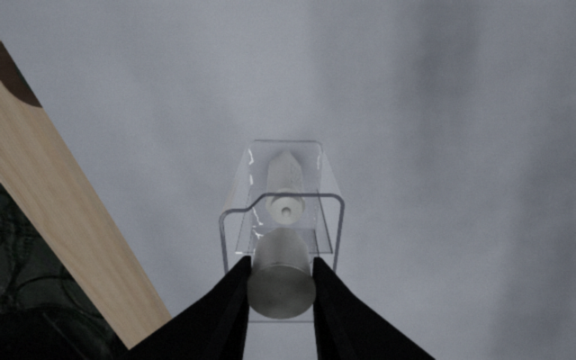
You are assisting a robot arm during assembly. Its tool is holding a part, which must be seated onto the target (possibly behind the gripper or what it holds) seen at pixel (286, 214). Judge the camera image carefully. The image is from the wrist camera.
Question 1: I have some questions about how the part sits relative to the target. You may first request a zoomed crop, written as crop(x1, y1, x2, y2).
crop(180, 190, 340, 350)
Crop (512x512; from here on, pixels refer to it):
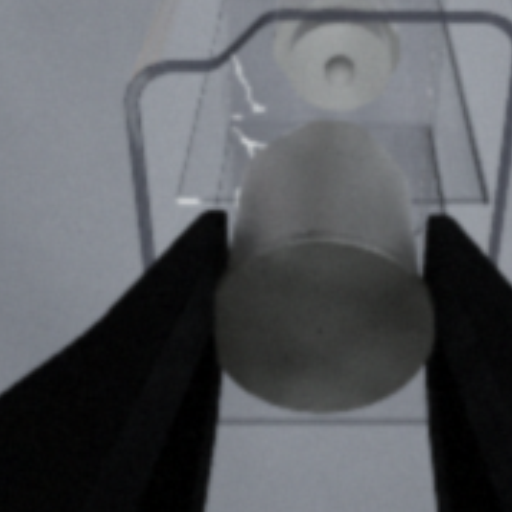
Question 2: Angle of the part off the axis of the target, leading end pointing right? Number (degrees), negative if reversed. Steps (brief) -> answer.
Leading end at (324, 191)
20 mm back along its center line: (322, 292)
If it were straight, that would be at (323, 300)
The difference has a component of 1.0 px left
At about 8.11 px/mm, that's 1.0 / 8.11 = 0.1 mm
Its back end leans asin(0.1 / 20) = 0° that way
Answer: 0
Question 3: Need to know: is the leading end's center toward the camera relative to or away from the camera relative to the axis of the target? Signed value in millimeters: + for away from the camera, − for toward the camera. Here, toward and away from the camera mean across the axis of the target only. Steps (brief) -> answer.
Leading end at (324, 191), target at (339, 80)
Gap along the axis ≈ 33.1 mm
Pushed straight on, it lands at (326, 64)
Its miss has a component of 15.6 px toward the camera
Scale that way ≈ 4.69 px/mm
Offset = 15.6 / 4.69 = 3.3 mm
Answer: -3.3
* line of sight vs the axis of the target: 34°
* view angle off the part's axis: 37°
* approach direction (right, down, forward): [-0.01, -0.45, 0.89]
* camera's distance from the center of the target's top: 15.9 cm
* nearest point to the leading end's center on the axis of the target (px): (341, 208)
